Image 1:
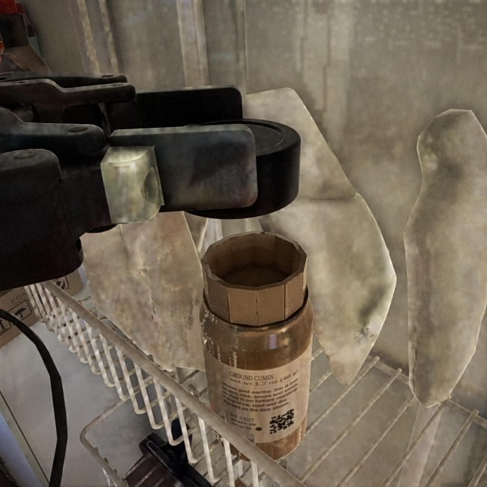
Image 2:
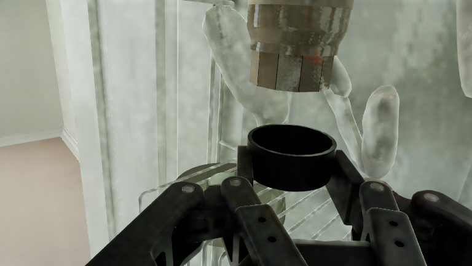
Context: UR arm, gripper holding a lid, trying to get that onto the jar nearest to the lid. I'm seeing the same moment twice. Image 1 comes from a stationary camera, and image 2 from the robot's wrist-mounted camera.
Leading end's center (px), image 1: [233, 189]
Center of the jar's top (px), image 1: [254, 257]
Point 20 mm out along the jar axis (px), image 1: [252, 209]
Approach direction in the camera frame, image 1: [0.04, 0.84, 0.54]
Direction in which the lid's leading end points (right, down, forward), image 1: [0.03, 0.86, 0.52]
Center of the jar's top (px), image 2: [289, 83]
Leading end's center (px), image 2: [291, 138]
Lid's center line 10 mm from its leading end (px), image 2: [289, 155]
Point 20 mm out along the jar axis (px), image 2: [284, 121]
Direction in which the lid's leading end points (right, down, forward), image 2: [0.03, -0.93, -0.36]
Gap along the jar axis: 26.4 mm
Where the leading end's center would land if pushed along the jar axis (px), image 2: [297, 86]
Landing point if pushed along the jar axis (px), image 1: [237, 253]
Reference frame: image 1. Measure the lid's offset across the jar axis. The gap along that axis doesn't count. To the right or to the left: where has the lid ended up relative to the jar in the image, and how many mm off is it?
To the left, 6.2 mm
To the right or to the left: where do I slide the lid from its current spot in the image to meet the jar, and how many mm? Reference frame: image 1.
To the right, 6.2 mm
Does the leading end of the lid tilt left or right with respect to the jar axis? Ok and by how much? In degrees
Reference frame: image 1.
0 degrees
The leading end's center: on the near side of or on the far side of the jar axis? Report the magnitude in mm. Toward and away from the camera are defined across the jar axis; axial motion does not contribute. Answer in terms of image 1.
Far side, 3.0 mm
